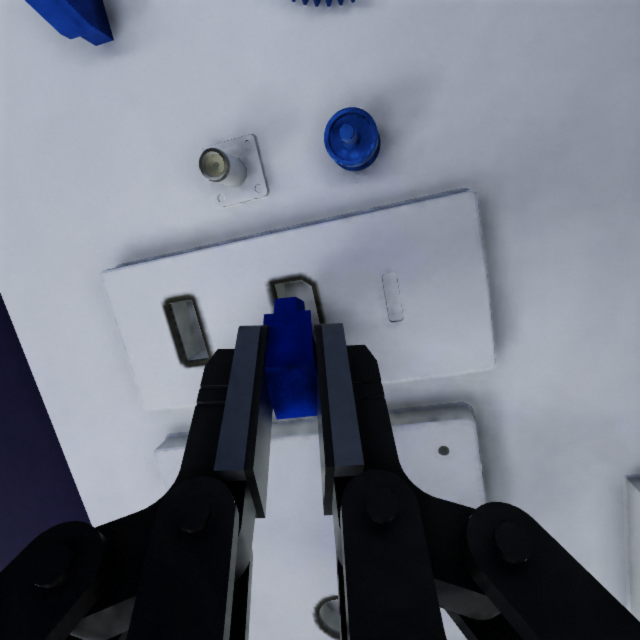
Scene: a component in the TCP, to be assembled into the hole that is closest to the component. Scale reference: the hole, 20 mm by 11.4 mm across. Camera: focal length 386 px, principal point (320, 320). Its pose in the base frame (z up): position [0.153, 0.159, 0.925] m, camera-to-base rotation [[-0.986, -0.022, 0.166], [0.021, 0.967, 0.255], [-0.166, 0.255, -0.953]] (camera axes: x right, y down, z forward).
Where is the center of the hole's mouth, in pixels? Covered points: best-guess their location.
(298, 313)
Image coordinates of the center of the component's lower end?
(293, 319)
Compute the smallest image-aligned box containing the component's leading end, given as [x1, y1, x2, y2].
[274, 296, 309, 340]
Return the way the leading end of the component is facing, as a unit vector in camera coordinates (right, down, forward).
[-0.06, -0.68, 0.73]
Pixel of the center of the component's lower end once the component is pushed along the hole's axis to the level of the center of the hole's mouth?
(298, 313)
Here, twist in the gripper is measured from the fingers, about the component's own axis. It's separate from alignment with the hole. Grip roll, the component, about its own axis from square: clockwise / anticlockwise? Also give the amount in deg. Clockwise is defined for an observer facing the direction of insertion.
anticlockwise, 6°
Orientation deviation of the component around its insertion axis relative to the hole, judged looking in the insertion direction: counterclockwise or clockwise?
clockwise
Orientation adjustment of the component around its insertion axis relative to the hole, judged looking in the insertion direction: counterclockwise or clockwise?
counterclockwise
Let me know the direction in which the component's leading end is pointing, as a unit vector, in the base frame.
[0.20, -0.48, -0.86]
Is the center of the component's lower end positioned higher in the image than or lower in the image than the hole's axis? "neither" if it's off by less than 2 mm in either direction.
neither
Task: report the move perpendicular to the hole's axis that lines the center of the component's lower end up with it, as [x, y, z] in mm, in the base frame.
[-0.1, 0.0, 0.0]
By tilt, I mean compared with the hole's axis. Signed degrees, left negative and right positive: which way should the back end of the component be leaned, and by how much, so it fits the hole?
-12°
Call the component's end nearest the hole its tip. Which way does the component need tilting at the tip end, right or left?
Right
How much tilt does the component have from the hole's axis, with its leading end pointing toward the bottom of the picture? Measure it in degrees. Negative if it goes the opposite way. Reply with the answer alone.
-28
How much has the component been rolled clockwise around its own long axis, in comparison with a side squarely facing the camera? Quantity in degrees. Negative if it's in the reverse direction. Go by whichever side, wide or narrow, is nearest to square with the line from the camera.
-8
